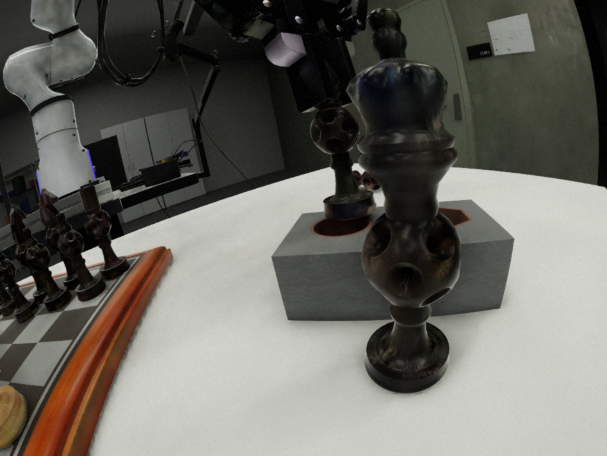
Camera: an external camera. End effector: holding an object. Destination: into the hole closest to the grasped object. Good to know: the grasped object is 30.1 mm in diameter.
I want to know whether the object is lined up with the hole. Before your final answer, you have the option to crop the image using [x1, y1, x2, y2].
[230, 70, 450, 290]
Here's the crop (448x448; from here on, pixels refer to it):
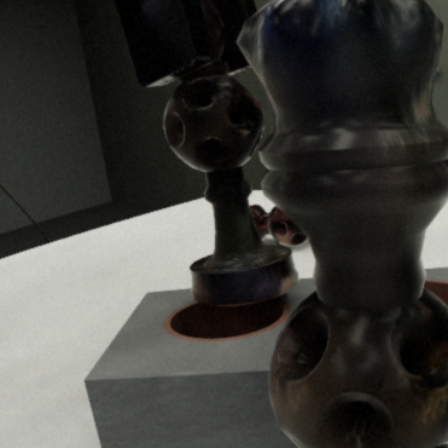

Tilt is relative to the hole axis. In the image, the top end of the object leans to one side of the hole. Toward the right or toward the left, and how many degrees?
Toward the left, 2°

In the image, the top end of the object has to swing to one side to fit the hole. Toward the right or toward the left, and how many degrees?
Toward the right, 2°

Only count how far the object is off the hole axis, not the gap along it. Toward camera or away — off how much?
6.6 mm away from the camera.

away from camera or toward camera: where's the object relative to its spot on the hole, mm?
away from camera, 6.6 mm

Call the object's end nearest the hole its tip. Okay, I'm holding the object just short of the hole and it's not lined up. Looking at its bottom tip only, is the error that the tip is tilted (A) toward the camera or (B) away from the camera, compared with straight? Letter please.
A

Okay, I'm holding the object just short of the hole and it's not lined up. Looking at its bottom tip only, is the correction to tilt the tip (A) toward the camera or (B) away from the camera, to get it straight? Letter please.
B

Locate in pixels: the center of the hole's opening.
(226, 315)

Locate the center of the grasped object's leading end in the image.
(245, 289)

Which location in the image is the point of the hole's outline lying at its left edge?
(170, 322)

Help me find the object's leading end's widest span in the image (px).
108

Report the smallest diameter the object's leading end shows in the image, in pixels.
31

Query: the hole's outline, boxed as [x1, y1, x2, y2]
[170, 295, 283, 338]

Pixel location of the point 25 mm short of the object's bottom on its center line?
(230, 200)

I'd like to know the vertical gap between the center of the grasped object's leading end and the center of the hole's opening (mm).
4.4

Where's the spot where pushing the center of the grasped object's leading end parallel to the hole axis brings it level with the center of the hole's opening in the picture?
(247, 304)
